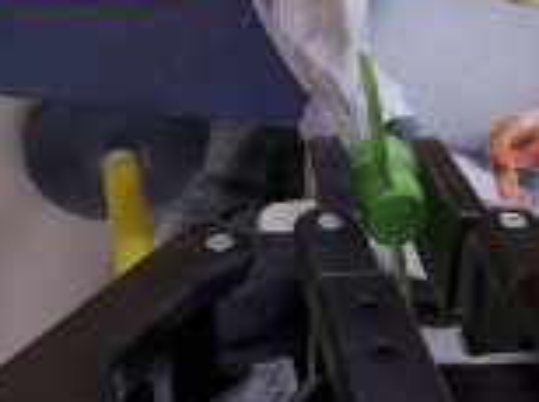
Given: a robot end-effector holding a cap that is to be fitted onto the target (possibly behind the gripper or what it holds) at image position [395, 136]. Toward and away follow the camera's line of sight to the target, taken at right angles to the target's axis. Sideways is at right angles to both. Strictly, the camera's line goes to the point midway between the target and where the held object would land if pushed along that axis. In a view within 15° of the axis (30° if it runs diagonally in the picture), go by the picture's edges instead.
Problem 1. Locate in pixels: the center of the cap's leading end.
(372, 170)
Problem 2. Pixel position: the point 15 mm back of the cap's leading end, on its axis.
(391, 207)
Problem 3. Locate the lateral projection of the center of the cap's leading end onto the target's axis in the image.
(409, 157)
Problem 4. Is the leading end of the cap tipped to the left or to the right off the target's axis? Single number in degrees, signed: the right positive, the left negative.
2.0
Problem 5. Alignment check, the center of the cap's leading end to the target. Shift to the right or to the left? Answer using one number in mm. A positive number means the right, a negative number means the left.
8
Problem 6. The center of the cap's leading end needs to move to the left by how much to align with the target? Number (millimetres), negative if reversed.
-8
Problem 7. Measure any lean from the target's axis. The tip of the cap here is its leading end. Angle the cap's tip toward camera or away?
toward
